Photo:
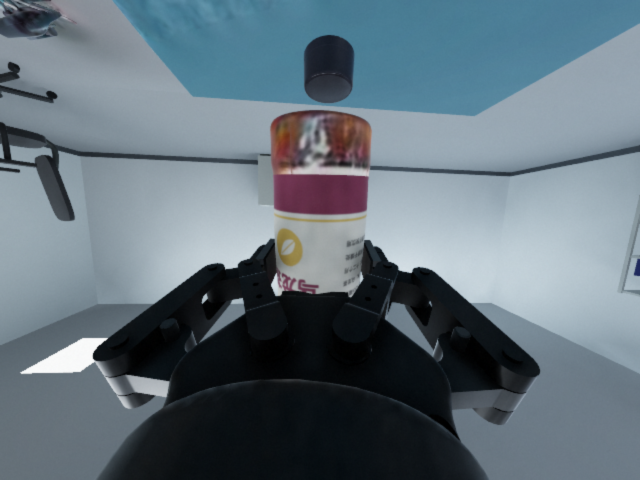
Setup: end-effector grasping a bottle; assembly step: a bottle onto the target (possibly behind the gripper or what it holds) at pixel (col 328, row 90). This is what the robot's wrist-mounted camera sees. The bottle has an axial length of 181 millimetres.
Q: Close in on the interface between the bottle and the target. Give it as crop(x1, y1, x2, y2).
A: crop(170, 0, 470, 300)
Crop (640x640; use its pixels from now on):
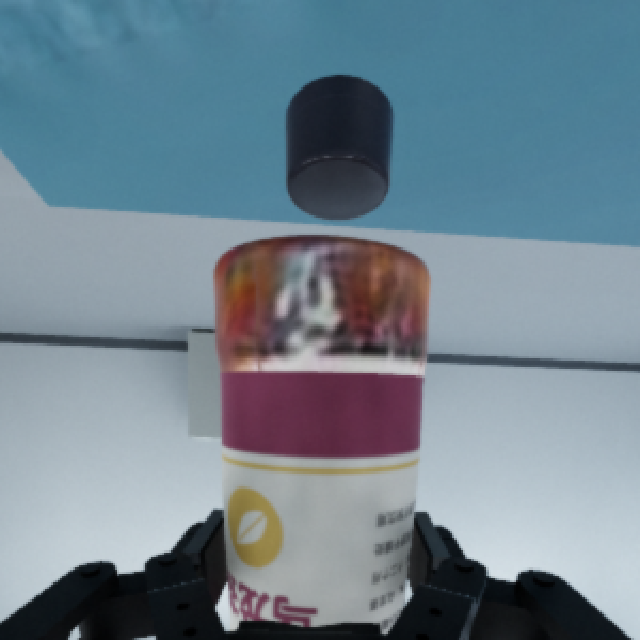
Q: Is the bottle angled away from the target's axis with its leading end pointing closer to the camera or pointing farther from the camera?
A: closer
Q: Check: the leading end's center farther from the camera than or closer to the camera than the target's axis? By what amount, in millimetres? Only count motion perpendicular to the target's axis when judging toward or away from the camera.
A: closer, 1.7 mm
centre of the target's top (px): [337, 193]
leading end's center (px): [321, 264]
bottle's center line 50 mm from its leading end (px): [318, 435]
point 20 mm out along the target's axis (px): [335, 266]
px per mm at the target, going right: 3.4
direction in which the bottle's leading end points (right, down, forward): [0.02, -0.96, -0.29]
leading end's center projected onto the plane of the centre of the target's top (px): [324, 189]
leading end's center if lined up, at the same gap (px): [335, 267]
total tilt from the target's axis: 9.6°
